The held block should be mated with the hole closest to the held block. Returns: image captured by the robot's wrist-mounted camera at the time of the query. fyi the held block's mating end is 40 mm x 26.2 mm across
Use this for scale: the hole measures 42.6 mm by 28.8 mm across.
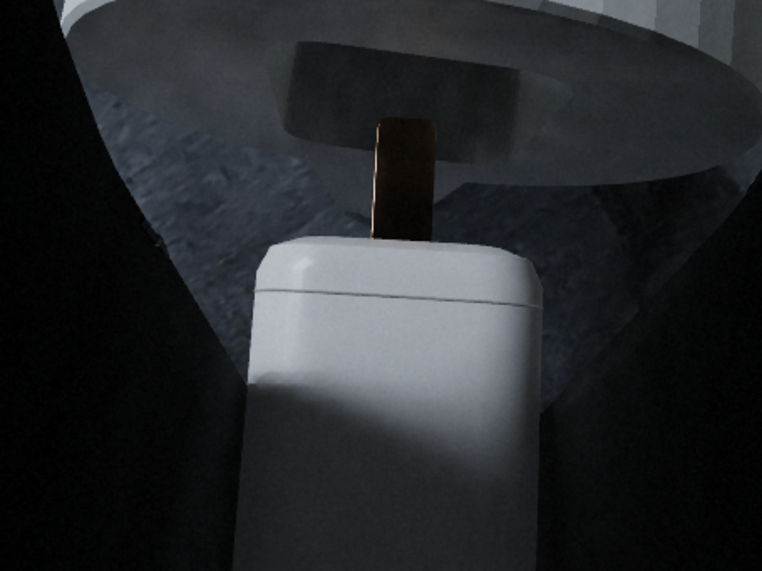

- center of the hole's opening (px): (405, 115)
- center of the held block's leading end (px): (405, 132)
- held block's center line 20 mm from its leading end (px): (396, 316)
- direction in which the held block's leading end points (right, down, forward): [0.06, -0.98, 0.19]
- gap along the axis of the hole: 1.6 mm
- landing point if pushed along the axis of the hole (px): (407, 119)
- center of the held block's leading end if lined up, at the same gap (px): (403, 129)

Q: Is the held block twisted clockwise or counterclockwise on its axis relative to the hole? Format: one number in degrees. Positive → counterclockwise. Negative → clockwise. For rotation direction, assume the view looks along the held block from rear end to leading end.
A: +3

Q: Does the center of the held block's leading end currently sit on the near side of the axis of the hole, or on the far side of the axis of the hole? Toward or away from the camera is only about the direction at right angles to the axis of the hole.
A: far side

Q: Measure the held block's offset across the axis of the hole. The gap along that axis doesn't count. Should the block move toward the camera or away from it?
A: toward

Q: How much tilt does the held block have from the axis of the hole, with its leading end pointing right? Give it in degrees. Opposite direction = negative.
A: -4
